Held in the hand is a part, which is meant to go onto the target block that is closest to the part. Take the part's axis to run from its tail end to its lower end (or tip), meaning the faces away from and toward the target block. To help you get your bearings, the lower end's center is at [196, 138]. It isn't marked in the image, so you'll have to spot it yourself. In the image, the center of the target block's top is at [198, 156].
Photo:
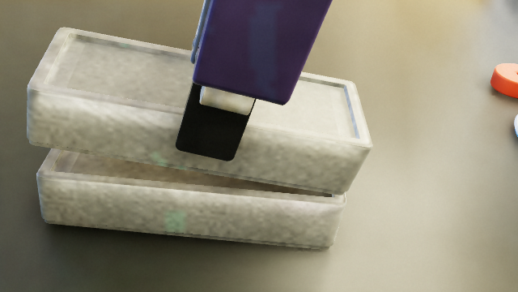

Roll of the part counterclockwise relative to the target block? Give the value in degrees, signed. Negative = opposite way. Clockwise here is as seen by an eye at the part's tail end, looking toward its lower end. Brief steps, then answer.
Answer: Across its lower end, its midline runs from [44, 112] to [337, 161]
Matched to the target block, that would run from [47, 107] to [338, 167]
So it's rolled about 4° counterclockwise
So: +4
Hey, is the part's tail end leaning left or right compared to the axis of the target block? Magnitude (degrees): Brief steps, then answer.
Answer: Lower end at [196, 138]
10 mm back along its center line: [200, 119]
If it were straight, that would be at [197, 117]
The difference has a component of 3.1 px right
At about 2.45 px/mm, that's 3.1 / 2.45 = 1.3 mm
Its tail end leans asin(1.3 / 10) = 7° that way, so its lower end points left
So: right, 7 degrees
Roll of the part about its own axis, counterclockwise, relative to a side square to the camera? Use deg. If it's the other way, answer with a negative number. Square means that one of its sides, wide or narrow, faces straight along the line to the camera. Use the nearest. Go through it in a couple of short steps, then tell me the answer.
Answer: Across its lower end, its midline runs from [44, 112] to [337, 161]
Square to the camera, that would run from [47, 108] to [338, 166]
So it's rolled about 3° counterclockwise
So: +3
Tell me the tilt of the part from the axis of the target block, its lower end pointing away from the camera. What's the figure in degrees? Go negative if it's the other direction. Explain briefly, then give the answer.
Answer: Lower end at [196, 138]
10 mm back along its center line: [200, 119]
If it were straight, that would be at [197, 117]
The difference has a component of 1.0 px toward the camera
At about 1.25 px/mm, that's 1.0 / 1.25 = 0.8 mm
Its tail end leans asin(0.8 / 10) = 5° that way, so its lower end points away from the camera
So: +5
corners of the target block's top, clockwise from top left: [69, 114], [338, 140], [348, 205], [32, 176]
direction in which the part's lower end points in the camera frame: [-0.22, 0.78, 0.59]
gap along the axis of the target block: 11.2 mm
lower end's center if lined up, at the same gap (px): [199, 135]
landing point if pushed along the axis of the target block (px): [195, 160]
